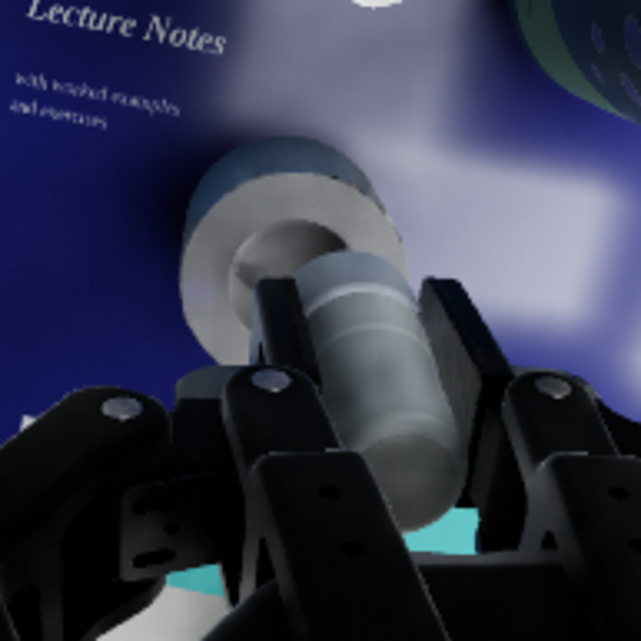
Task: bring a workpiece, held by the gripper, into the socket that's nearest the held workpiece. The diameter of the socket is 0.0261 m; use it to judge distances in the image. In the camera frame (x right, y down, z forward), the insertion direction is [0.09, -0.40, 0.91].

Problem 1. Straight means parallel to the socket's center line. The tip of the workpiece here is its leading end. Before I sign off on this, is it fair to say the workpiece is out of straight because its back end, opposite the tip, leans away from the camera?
Yes
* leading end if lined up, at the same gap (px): (302, 330)

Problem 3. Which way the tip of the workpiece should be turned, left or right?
It should be turned to the right.

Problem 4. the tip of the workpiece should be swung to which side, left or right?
right
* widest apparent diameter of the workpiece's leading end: 144 px
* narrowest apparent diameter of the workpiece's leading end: 129 px

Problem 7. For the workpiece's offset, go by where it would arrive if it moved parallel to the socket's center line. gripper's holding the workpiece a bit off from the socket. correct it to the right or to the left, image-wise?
to the left

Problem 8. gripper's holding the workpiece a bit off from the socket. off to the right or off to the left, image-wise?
to the right
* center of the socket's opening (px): (294, 284)
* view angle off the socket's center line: 19.4°
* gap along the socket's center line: 24.5 mm
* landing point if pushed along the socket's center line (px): (331, 271)

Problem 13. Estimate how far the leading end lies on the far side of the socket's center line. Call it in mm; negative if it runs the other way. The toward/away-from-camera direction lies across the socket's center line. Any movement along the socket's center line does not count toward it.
-0.7
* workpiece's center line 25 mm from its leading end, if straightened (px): (361, 376)
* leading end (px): (344, 316)
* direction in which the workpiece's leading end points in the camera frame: [0.04, -0.46, 0.88]
